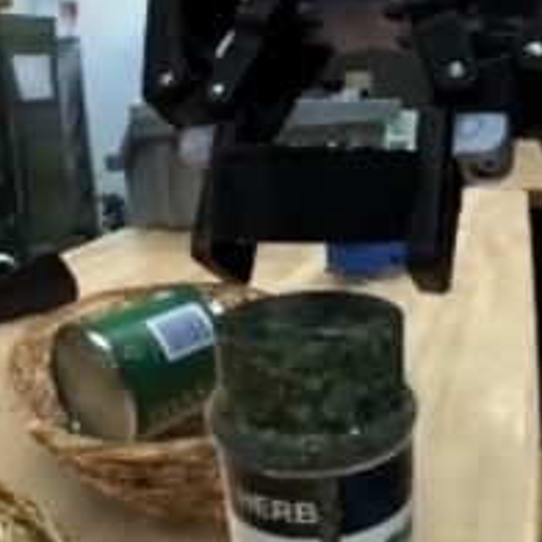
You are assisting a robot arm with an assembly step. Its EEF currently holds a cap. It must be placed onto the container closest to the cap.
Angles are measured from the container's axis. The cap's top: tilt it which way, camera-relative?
Toward the camera.
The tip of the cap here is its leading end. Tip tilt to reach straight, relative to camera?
8° away from the camera.
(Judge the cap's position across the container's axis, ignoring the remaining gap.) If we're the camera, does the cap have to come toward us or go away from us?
toward us
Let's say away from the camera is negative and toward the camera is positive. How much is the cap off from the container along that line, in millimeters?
-14.1 mm
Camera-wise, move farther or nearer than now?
Nearer
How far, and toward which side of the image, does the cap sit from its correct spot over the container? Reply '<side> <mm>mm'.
right 3.2mm
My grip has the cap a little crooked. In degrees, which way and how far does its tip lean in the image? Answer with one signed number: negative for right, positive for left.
3°
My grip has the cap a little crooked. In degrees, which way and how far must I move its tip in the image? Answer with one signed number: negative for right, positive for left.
-3°
